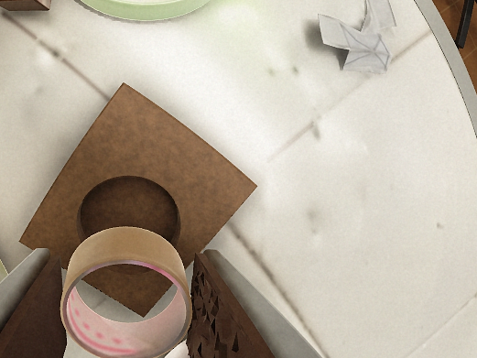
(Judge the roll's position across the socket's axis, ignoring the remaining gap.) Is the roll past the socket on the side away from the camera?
Yes

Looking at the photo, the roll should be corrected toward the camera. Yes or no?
Yes

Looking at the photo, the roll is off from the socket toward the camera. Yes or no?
No

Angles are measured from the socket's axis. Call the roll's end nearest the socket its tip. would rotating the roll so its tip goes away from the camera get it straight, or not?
yes

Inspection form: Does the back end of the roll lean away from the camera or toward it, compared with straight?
The back end leans 4° away from the camera.
